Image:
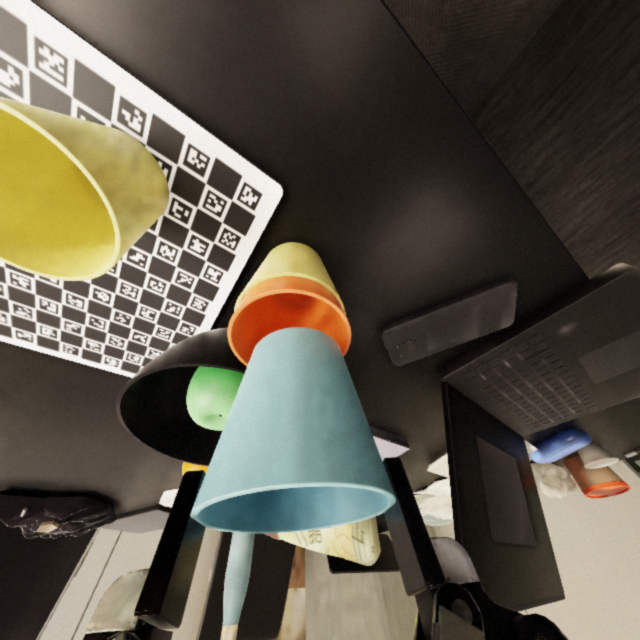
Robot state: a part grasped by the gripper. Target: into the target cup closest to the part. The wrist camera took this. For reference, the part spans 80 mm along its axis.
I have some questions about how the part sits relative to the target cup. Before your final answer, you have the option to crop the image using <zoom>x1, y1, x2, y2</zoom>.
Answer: <zoom>80, 230, 450, 600</zoom>
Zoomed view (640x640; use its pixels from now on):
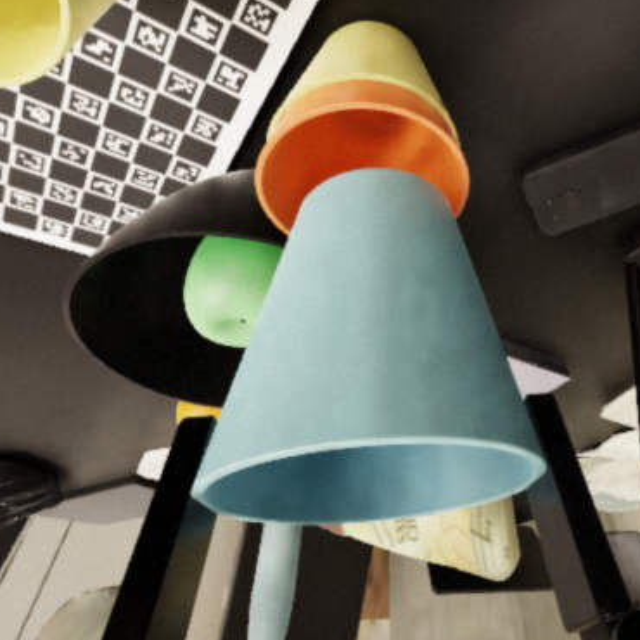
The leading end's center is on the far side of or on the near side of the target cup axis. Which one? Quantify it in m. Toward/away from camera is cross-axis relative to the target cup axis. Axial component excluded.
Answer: 0.0111 m to the far side
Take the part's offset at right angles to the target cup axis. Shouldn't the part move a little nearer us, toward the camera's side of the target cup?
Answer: Yes
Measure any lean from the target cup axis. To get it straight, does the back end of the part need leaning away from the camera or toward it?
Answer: Toward the camera
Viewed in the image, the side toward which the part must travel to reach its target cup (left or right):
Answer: Left
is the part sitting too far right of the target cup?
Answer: yes
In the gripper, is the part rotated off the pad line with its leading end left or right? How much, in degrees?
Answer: 1° right
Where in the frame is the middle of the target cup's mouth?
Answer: [365, 193]
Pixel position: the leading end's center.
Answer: [376, 221]
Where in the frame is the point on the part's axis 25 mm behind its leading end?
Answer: [376, 279]
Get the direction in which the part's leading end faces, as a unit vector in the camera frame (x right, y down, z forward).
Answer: [-0.07, -0.65, 0.76]
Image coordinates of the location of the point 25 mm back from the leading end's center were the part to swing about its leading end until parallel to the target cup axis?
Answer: [375, 277]
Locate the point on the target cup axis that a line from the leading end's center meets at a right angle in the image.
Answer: [364, 200]
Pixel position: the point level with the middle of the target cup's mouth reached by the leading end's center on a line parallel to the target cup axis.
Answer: [376, 214]
